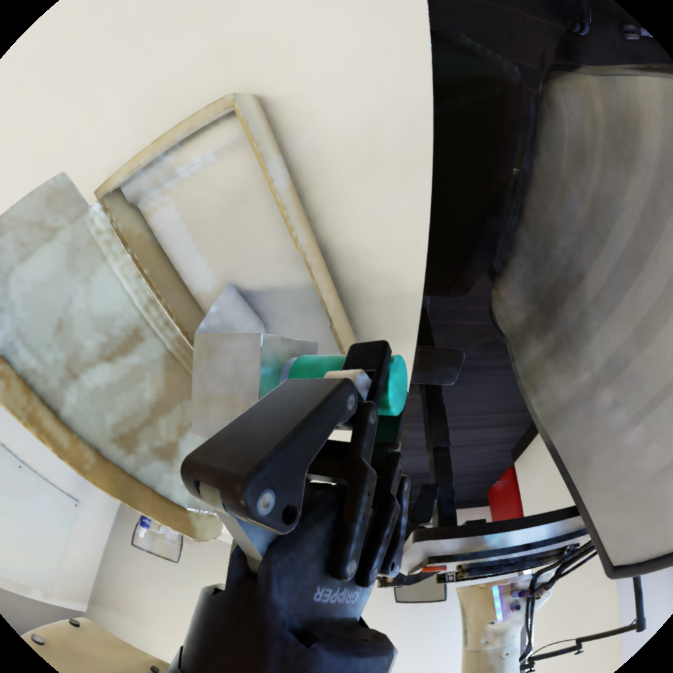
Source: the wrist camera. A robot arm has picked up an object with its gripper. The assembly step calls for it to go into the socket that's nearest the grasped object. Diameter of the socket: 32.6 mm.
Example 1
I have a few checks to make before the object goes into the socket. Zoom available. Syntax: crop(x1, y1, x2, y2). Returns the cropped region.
crop(250, 260, 440, 450)
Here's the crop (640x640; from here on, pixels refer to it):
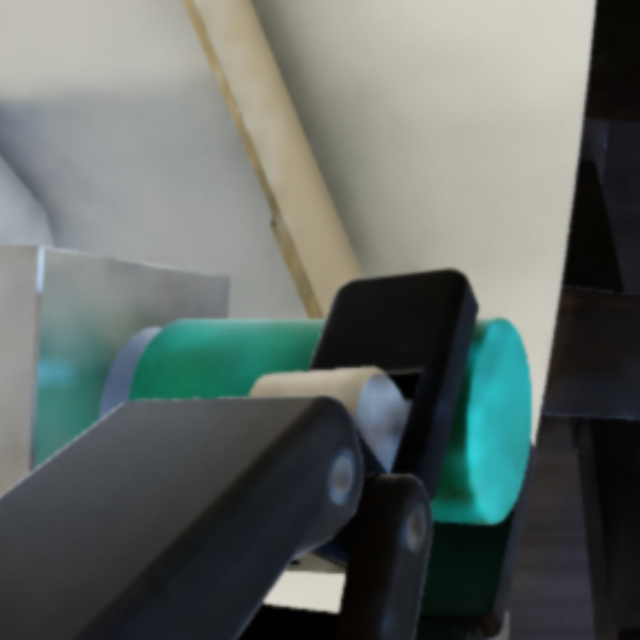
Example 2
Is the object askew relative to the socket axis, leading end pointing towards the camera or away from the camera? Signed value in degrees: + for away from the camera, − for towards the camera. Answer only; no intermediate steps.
+5
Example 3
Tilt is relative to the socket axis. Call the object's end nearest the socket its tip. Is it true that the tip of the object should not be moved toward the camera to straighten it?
No
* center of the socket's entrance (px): [151, 416]
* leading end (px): [182, 407]
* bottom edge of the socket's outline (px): [143, 506]
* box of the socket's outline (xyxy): [99, 327, 196, 506]
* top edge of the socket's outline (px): [159, 327]
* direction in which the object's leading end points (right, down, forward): [-0.86, 0.03, 0.50]
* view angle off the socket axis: 57°
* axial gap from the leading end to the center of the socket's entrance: 6.5 mm
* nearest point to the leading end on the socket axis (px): [181, 419]
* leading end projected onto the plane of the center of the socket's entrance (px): [151, 404]
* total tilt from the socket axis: 5°
